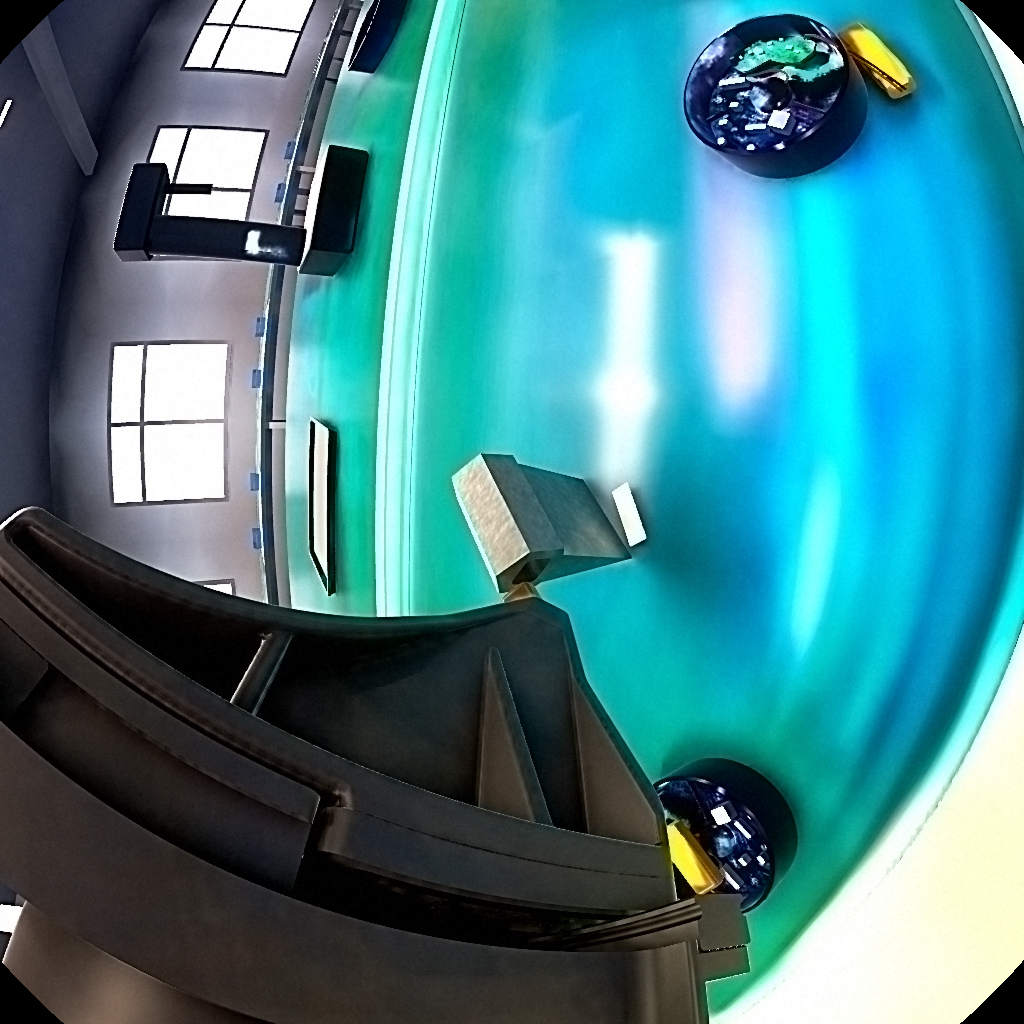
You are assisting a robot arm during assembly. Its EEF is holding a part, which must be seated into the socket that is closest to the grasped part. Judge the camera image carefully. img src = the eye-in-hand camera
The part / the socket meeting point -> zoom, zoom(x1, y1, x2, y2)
zoom(450, 520, 590, 660)
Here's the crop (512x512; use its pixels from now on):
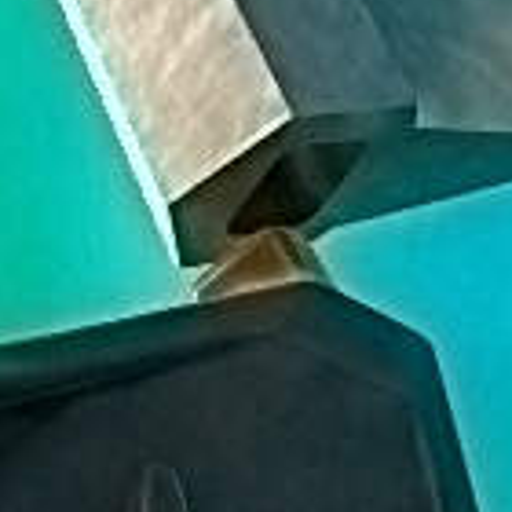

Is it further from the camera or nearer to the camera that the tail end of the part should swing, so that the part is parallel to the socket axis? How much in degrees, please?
0°

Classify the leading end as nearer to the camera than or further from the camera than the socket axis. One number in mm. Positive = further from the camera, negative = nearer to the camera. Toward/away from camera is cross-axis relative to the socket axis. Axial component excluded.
0.0

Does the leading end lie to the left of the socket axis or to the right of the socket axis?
left

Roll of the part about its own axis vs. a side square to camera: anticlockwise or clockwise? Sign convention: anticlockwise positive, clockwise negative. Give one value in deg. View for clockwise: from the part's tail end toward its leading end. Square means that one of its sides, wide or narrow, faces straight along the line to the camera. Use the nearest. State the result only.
16

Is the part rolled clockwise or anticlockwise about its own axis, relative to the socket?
clockwise

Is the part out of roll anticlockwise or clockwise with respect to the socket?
clockwise

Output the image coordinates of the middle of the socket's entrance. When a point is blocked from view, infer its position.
(295, 189)

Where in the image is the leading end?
(239, 258)

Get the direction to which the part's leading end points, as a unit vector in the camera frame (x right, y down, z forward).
[-0.47, -0.71, 0.53]

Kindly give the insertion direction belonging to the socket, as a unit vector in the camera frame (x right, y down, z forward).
[-0.38, -0.76, 0.53]

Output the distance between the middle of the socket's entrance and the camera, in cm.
13.7 cm

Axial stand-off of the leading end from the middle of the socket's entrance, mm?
3.3 mm

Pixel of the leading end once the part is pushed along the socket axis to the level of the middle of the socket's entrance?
(223, 224)
